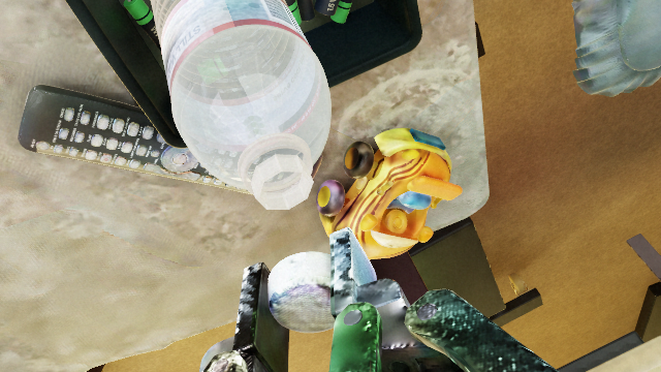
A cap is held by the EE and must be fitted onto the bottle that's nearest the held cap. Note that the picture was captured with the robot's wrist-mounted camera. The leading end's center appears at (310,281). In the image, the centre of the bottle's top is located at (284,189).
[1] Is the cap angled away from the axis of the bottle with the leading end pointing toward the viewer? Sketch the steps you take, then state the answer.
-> Leading end at (310,281)
10 mm back along its center line: (311,305)
If it were straight, that would be at (319,307)
The difference has a component of 3.1 px toward the viewer
At about 1.76 px/mm, that's 3.1 / 1.76 = 1.8 mm
Its tail end leans asin(1.8 / 10) = 10° that way, so its leading end points away from the viewer
Answer: No
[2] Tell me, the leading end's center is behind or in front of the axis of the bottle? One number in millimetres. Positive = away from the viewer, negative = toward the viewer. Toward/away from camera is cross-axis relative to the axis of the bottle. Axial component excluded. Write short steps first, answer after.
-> Leading end at (310,281), bottle at (284,189)
Gap along the axis ≈ 39.3 mm
Pushed straight on, it lands at (279,196)
Its miss has a component of 4.2 px away from the viewer
Scale that way ≈ 1.9 px/mm
Offset = 4.2 / 1.9 = 2.2 mm
Answer: 2.2
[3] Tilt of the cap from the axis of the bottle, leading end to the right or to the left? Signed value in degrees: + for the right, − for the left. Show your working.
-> Leading end at (310,281)
10 mm back along its center line: (311,305)
If it were straight, that would be at (319,307)
The difference has a component of 6.9 px to the left
At about 3.28 px/mm, that's 6.9 / 3.28 = 2.1 mm
Its tail end leans asin(2.1 / 10) = 12° that way, so its leading end points to the right
Answer: 12
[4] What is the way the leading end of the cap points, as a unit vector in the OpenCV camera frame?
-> [-0.06, -0.61, 0.79]
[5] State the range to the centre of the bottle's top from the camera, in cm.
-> 22.2 cm
